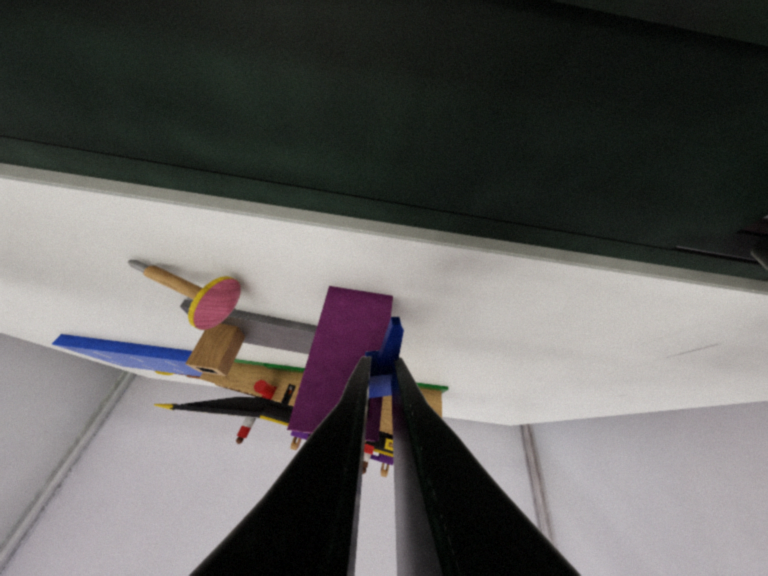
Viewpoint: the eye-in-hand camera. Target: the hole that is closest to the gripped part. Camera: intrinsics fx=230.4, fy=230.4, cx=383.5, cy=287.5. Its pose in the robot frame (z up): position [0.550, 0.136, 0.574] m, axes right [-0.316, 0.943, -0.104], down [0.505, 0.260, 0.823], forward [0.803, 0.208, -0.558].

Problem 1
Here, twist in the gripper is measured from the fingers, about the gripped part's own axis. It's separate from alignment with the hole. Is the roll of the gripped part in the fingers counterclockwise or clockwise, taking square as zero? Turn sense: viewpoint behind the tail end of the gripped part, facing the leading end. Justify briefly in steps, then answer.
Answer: Across its leading end, its midline runs from (366, 386) to (392, 383)
Square in the fingers, that would run from (366, 384) to (393, 385)
So it's rolled about 9° counterclockwise
Answer: Counterclockwise
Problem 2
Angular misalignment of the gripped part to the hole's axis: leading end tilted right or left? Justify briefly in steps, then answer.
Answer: Leading end at (379, 385)
50 mm back along its center line: (383, 334)
If it were straight, that would be at (394, 356)
The difference has a component of 10.4 px left
At about 2.73 px/mm, that's 10.4 / 2.73 = 3.8 mm
Its tail end leans asin(3.8 / 50) = 4° that way, so its leading end points right
Answer: Right
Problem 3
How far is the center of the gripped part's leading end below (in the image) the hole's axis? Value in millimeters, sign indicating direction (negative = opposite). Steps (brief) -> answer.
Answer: Leading end at (379, 385), hole at (358, 401)
Gap along the axis ≈ 10.6 mm
Pushed straight in, it lands at (378, 388)
Its miss has a component of 13.0 px up in the image
Scale that way ≈ 1.95 px/mm
Offset = 13.0 / 1.95 = 6.7 mm
Answer: -6.7
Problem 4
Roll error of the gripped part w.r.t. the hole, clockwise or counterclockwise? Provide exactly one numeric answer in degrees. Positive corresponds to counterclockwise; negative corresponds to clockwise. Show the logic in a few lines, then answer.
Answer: Across its leading end, its midline runs from (366, 386) to (392, 383)
Matched to the hole, that would run from (366, 383) to (393, 386)
So it's rolled about 13° counterclockwise
Answer: 13
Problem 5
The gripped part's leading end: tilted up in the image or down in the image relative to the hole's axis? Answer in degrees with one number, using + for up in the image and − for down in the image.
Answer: -10
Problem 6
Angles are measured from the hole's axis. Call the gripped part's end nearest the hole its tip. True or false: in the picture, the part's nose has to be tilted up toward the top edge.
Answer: True
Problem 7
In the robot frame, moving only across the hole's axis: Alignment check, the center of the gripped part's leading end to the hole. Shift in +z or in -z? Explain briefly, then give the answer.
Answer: Move right ≈ -10.7 mm, along [-0.20, 0.97, -0.11]
Move down in the image ≈ 6.6 mm, along [-0.02, 0.10, 0.99]
z: -10.7 × -0.11 + 6.6 × 0.99 = 7.7 mm
Answer: +z
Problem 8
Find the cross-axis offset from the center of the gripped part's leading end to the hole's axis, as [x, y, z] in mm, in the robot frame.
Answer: [2.0, -9.8, 7.7]
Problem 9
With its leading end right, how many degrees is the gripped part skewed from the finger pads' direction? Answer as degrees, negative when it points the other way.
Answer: 0
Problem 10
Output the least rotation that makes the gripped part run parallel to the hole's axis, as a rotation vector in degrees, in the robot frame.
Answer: [-2, 9, -5]
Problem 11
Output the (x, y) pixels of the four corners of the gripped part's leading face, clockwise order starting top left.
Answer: (365, 375), (391, 372), (394, 395), (367, 398)
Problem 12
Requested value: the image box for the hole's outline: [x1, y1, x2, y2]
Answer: [340, 385, 374, 418]
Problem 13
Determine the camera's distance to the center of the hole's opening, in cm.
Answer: 14.2 cm
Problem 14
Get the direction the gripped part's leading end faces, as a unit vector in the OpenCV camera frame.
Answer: [-0.04, 0.69, 0.73]
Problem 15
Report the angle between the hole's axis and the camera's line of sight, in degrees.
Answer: 7°
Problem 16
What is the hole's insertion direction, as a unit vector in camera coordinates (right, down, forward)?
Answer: [-0.12, 0.55, 0.83]
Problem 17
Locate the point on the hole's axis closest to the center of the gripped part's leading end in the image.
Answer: (358, 398)
